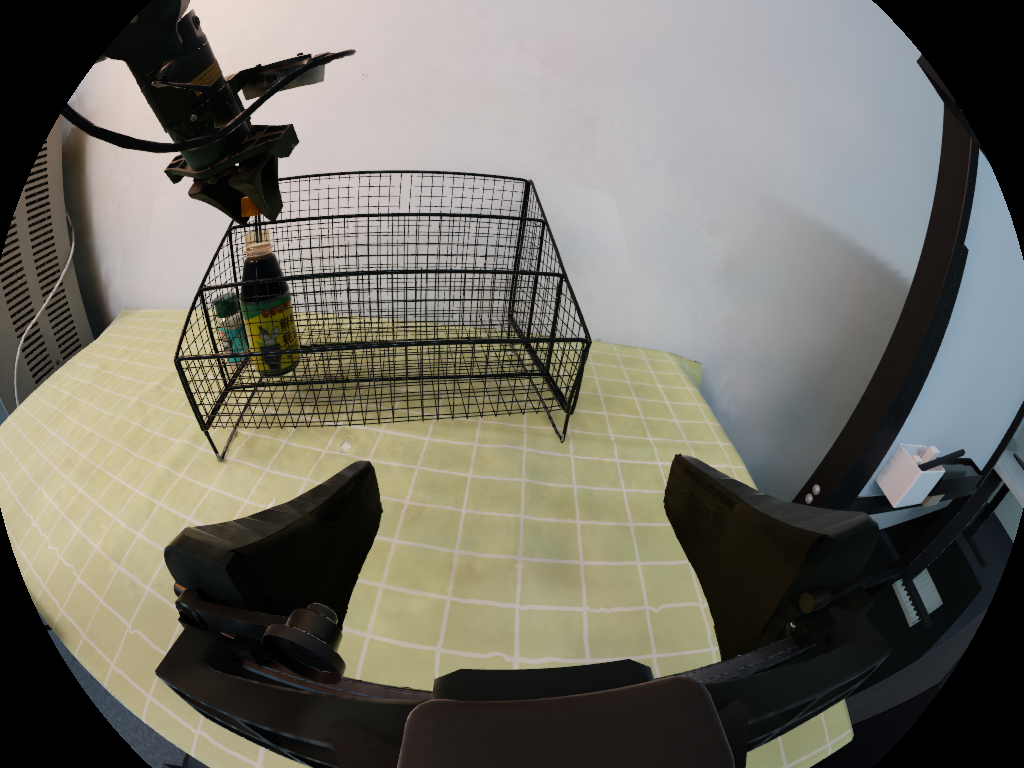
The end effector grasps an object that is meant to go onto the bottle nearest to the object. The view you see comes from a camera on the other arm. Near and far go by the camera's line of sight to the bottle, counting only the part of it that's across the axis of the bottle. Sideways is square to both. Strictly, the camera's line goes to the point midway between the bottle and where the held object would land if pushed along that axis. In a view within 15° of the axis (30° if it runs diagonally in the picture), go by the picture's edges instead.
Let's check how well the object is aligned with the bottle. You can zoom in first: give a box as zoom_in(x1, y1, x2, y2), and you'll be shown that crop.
zoom_in(210, 170, 310, 270)
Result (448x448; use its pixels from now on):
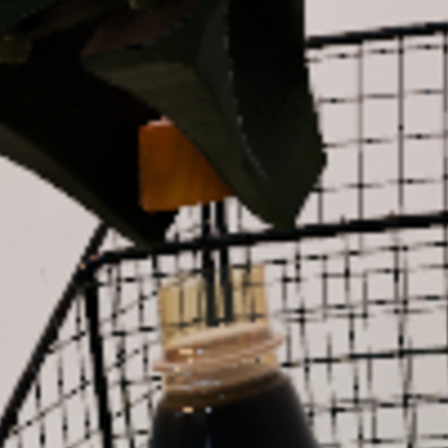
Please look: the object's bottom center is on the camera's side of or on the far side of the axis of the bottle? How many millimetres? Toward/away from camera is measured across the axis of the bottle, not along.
Unclear from this view: probably between 3.0 mm to the camera's side and 22.0 mm to the far side. I'd look again from closer, or from another side.
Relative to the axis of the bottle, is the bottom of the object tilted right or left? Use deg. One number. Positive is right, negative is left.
+1
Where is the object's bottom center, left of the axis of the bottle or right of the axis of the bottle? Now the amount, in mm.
Right, 1.4 mm
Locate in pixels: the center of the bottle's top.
(216, 336)
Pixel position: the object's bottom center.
(210, 195)
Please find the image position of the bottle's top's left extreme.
(160, 348)
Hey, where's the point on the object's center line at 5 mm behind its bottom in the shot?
(209, 172)
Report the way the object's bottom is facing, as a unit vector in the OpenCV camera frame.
[-0.11, 0.82, 0.56]
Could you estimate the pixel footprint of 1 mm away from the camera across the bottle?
0.7
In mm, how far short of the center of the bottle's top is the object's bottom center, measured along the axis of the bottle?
31.3 mm
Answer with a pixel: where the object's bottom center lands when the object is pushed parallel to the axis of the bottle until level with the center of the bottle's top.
(222, 334)
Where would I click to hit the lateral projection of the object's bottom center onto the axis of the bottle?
(204, 197)
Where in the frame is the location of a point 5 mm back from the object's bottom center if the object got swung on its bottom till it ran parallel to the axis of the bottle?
(209, 172)
